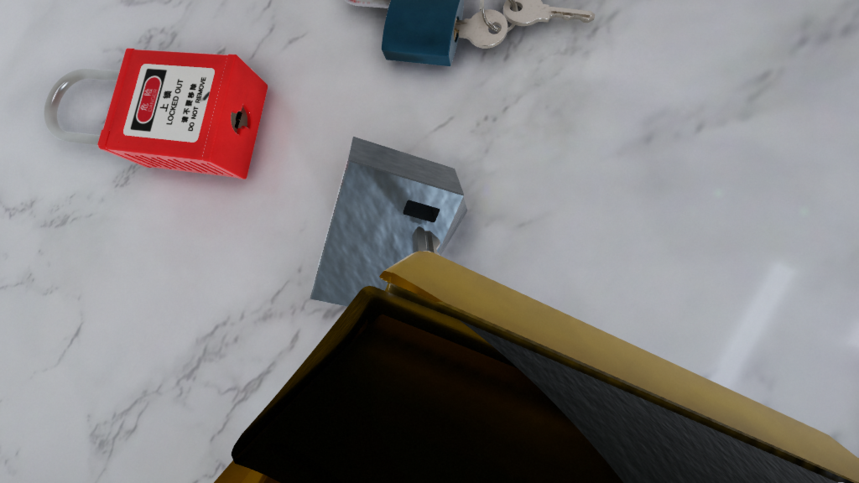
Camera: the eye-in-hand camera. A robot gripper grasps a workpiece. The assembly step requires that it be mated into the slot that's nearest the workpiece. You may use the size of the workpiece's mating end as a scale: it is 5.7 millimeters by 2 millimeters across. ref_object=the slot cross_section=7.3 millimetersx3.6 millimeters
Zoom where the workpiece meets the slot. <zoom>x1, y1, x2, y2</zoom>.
<zoom>360, 160, 460, 260</zoom>
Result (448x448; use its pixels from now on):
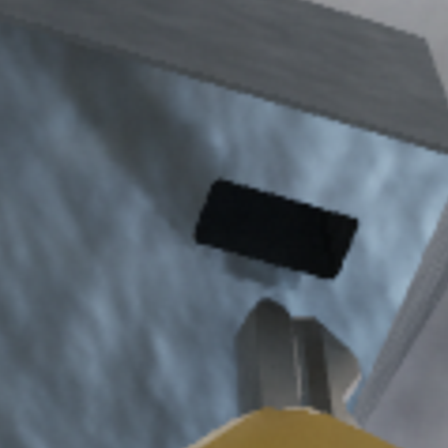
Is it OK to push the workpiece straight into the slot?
Not yet. Twist the workpiece 7° counterclockwise, as seen from its rear end. Shift the workpiece 0.0036 m towards the camera. Then push it straight in.
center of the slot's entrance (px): (276, 230)
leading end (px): (286, 318)
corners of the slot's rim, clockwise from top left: (214, 176), (362, 219), (335, 282), (190, 241)
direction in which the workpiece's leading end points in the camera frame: [-0.08, -0.55, 0.83]
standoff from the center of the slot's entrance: 0.0020 m
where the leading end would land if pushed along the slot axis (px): (283, 296)
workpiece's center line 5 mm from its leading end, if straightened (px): (295, 376)
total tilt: 1°
